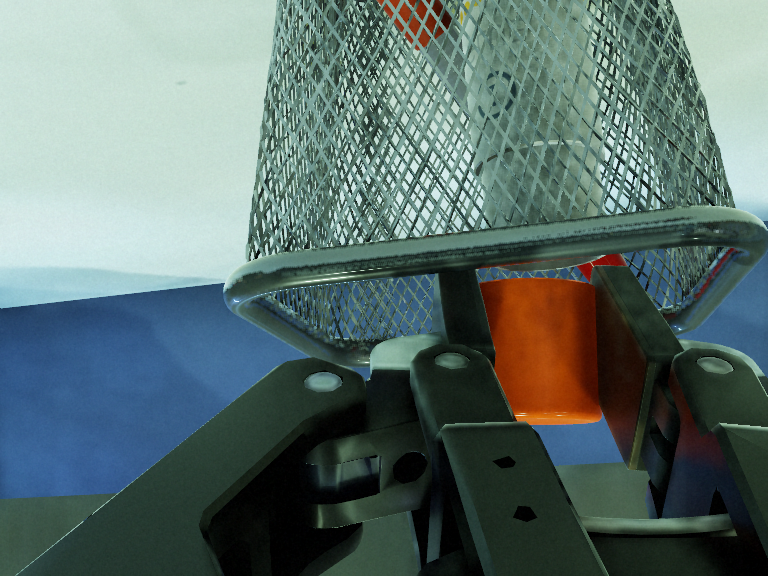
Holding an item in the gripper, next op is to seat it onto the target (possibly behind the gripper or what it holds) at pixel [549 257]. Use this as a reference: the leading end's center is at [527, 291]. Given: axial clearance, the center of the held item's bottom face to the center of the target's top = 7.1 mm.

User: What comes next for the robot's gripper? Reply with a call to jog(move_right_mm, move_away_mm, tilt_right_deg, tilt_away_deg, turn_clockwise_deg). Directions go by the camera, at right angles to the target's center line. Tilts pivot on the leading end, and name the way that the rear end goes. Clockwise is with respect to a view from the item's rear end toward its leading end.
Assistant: jog(5.0, 2.3, 5, -1, 0)

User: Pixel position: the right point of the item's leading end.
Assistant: [598, 289]

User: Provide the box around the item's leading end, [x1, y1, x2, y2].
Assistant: [457, 277, 597, 304]

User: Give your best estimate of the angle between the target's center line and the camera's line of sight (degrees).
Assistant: 75.7 degrees

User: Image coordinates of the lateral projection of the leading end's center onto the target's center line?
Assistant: [552, 291]

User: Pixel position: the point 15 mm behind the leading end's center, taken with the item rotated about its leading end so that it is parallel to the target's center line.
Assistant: [535, 367]

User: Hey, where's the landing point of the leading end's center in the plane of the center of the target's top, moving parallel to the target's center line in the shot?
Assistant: [523, 257]
